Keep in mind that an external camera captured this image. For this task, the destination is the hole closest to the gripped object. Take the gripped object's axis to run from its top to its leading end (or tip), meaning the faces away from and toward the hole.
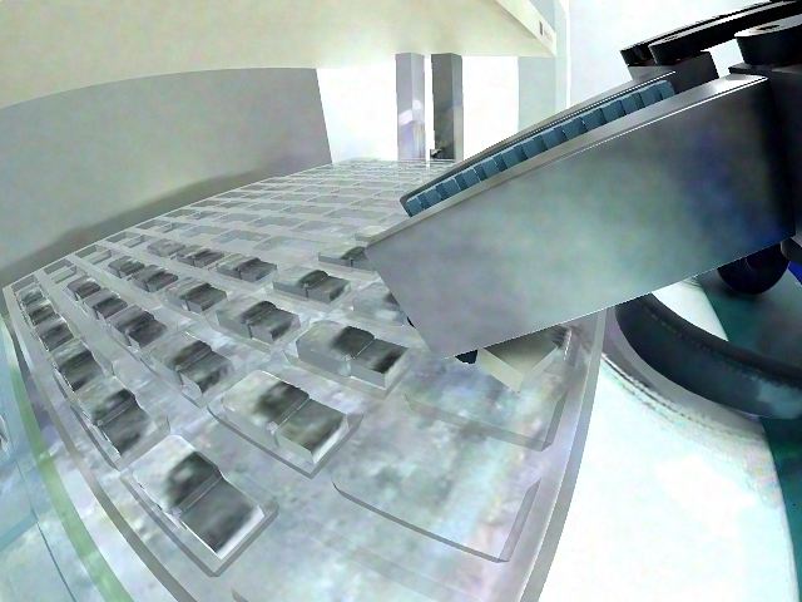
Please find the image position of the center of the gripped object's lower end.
(475, 343)
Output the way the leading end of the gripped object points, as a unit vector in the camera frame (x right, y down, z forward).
[-0.05, 0.83, 0.56]
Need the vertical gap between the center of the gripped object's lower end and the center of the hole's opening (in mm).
14 mm
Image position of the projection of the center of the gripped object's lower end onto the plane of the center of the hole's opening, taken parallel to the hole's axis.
(471, 395)
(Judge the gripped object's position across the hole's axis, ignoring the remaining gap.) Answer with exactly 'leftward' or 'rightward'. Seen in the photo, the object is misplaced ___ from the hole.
leftward
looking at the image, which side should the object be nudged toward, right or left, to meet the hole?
right
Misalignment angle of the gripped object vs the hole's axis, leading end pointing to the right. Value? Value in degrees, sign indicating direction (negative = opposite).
-7
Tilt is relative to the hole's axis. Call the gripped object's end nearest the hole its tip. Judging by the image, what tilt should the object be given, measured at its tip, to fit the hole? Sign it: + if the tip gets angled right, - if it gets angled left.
7°
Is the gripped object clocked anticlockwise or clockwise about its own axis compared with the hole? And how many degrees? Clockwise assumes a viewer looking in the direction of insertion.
Clockwise, 19 deg
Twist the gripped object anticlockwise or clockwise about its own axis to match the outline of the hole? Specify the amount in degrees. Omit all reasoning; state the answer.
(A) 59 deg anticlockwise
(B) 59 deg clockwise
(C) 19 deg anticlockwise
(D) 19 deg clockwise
C
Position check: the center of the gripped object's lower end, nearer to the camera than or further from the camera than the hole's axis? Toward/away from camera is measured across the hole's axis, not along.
Nearer
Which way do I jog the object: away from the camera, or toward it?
away
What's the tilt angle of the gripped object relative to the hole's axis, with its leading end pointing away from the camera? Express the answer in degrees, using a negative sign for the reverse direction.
+4
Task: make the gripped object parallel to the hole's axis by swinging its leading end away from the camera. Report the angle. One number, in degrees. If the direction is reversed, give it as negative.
-4
